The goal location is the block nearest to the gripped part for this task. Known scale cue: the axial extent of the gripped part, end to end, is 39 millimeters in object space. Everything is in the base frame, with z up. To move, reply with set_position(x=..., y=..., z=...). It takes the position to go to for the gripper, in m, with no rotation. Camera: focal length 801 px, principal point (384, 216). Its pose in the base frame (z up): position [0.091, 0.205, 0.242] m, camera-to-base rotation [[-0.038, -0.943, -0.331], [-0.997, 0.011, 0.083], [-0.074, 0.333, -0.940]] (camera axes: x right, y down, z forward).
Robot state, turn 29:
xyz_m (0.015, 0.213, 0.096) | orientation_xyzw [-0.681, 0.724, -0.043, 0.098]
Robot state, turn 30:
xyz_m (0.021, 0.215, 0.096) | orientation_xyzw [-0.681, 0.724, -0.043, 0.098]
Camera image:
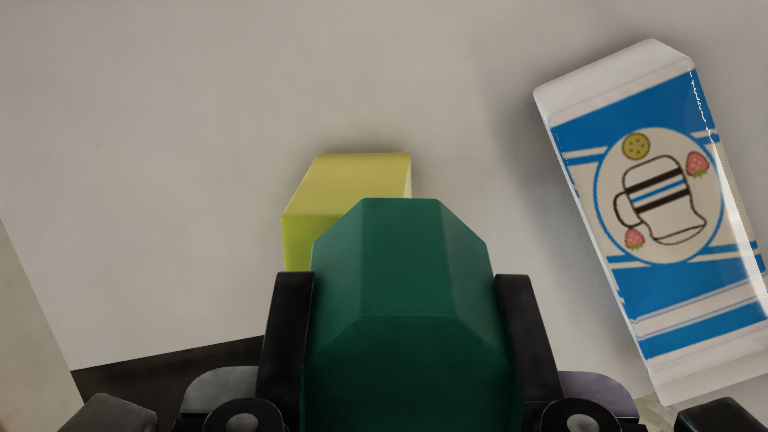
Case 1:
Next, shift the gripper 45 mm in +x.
set_position(x=0.066, y=0.215, z=0.096)
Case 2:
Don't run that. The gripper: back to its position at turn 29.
set_position(x=0.015, y=0.213, z=0.096)
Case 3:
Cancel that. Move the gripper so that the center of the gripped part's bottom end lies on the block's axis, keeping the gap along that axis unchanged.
set_position(x=0.012, y=0.231, z=0.096)
